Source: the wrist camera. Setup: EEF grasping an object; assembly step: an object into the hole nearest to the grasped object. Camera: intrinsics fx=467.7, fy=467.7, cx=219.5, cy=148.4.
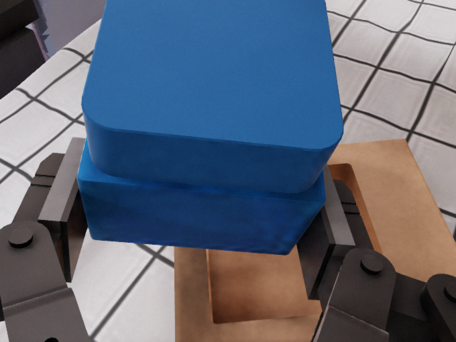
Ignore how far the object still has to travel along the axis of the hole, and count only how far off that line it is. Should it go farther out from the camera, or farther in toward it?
Farther in toward the camera, 8.8 mm.
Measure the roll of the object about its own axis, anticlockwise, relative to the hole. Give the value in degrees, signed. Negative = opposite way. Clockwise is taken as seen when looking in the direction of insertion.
-6
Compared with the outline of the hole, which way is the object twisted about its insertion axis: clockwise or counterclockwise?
It's twisted clockwise.
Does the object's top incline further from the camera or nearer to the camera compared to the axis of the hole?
Nearer
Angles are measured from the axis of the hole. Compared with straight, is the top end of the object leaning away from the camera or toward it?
Toward
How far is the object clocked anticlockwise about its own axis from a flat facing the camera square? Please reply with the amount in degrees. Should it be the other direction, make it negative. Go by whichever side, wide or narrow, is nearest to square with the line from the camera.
5
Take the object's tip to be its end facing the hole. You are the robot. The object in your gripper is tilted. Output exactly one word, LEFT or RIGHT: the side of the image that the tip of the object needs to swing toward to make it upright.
RIGHT
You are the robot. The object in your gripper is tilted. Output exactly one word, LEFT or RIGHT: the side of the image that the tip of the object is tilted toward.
LEFT
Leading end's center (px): (197, 162)
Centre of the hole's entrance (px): (289, 233)
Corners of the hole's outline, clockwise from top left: (201, 176), (350, 162), (401, 306), (211, 324)
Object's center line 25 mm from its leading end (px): (205, 119)
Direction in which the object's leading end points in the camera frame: [-0.13, 0.55, 0.82]
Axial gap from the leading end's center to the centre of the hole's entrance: 31.9 mm
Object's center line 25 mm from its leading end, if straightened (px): (191, 110)
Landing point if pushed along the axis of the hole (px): (204, 215)
